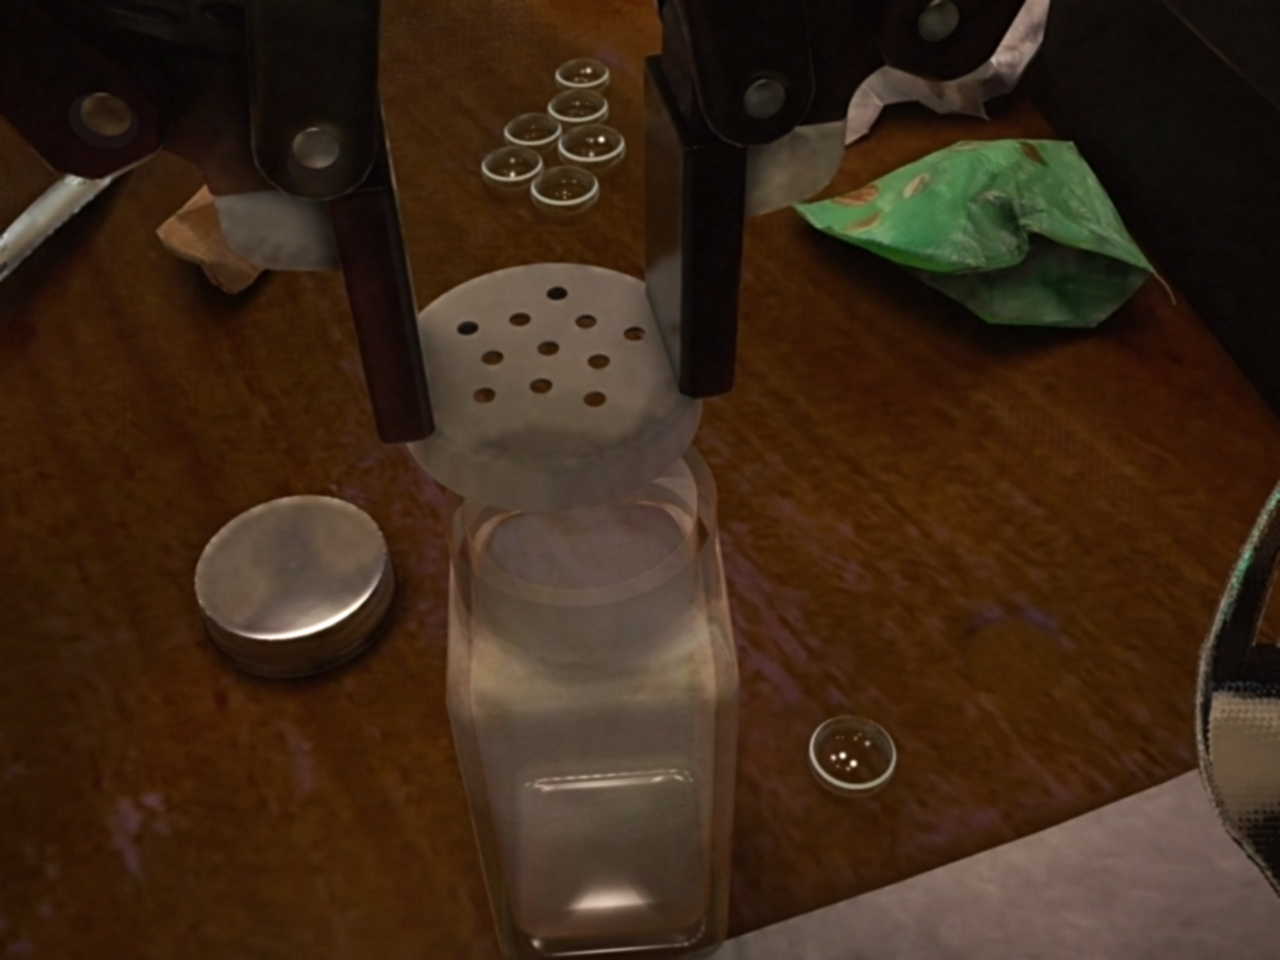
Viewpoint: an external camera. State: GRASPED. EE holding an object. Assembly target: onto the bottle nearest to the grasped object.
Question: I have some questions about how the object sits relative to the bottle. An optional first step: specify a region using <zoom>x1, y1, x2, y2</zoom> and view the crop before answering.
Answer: <zoom>330, 250, 840, 760</zoom>
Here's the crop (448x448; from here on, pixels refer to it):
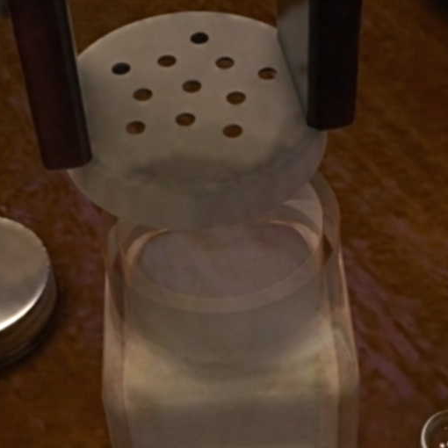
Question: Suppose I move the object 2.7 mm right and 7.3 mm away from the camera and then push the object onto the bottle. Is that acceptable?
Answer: Not yet. That move goes the wrong way. Shift the object 2.7 mm right and 7.3 mm towards the camera. Then guide it straight on.
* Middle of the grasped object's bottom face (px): (194, 134)
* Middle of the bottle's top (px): (220, 218)
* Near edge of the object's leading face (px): (202, 230)
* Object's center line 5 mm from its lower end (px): (192, 110)
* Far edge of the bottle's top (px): (212, 137)
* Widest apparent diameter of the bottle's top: 241 px
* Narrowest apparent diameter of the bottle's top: 174 px
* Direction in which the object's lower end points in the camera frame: [0.01, 0.70, 0.71]
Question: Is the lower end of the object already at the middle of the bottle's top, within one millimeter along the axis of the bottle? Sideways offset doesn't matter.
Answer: No
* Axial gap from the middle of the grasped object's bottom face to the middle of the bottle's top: 11.4 mm
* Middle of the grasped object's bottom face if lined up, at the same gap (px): (215, 166)
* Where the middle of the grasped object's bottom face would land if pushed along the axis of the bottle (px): (199, 187)
